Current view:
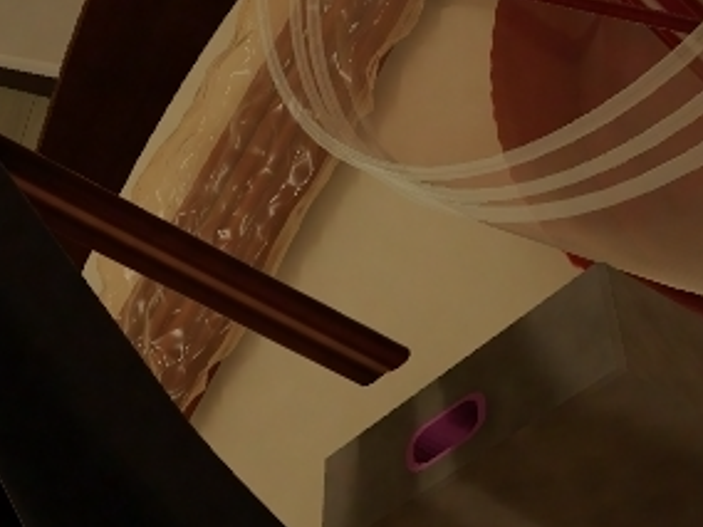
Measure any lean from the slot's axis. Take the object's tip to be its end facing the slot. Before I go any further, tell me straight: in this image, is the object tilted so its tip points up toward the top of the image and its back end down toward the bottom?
Yes

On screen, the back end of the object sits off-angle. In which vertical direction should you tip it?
Up

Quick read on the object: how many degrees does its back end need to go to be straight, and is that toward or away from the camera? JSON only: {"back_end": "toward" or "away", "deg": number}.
{"back_end": "away", "deg": 11}

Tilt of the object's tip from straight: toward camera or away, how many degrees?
Away, 11°

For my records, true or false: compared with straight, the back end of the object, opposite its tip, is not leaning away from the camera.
True

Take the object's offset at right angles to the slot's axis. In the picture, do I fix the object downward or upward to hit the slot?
Fix it downward in the picture.

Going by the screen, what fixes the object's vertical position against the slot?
Bring it lower

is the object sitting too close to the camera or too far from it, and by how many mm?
too far from the camera, 6.7 mm
